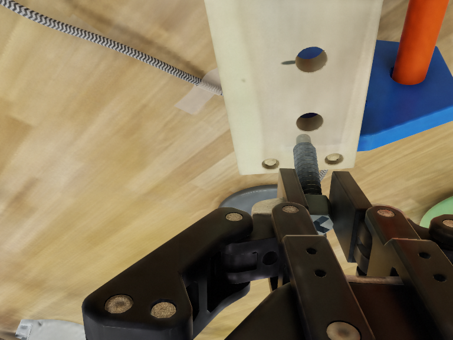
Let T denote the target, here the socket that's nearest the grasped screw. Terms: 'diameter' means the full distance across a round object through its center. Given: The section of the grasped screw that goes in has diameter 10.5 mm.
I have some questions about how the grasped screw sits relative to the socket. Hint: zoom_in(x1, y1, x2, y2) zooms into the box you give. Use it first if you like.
zoom_in(230, 90, 350, 210)
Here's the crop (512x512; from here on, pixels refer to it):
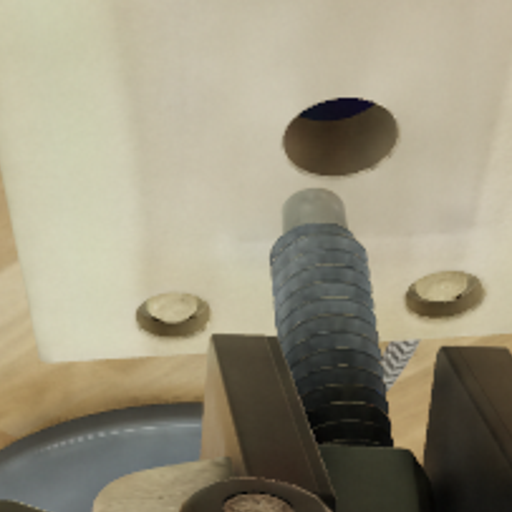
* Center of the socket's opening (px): (340,139)
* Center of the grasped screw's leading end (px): (312,207)
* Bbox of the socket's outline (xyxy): [283, 99, 398, 177]
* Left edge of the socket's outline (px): (283,148)
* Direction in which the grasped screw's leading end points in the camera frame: [0.04, -0.76, 0.64]
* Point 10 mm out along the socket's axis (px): (348,199)
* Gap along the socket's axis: 13.9 mm
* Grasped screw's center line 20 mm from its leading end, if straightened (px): (328,342)

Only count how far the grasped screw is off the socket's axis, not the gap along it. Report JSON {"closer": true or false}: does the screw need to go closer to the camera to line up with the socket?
{"closer": false}

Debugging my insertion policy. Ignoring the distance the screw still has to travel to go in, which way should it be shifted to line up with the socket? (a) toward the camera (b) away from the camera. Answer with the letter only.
b

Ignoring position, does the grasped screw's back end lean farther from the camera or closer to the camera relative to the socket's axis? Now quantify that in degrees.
3.0° closer
